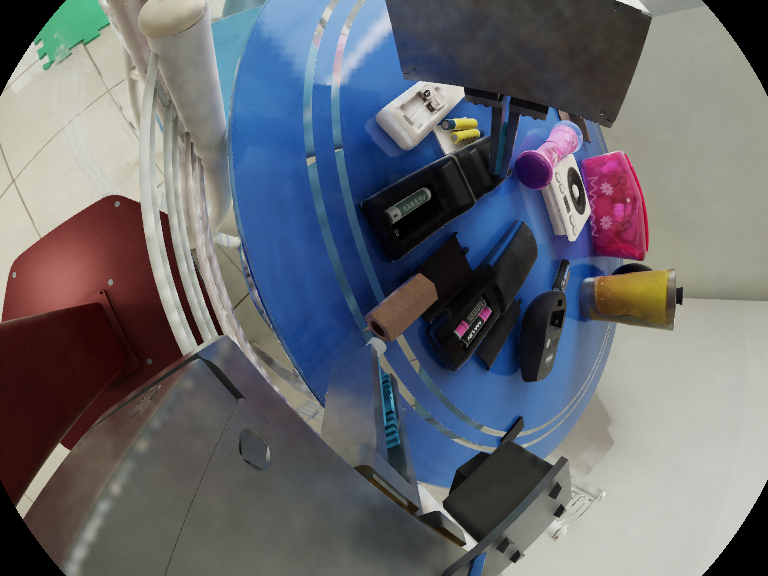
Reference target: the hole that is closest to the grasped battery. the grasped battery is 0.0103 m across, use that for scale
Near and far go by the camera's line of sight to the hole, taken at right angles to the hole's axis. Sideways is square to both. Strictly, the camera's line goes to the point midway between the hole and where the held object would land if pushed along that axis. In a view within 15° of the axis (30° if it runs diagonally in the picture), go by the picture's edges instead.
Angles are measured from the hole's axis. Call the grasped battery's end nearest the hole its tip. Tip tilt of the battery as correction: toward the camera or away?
As correction, the tip should be tilted 13° toward the camera.

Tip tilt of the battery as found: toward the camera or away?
As found, the tip is tilted 13° away from the camera.

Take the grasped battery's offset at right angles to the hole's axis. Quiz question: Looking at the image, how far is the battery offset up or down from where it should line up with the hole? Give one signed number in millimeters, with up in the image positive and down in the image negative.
-6.7 mm

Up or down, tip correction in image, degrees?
Down 8°

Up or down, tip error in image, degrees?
Up 8°

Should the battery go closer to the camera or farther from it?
Farther
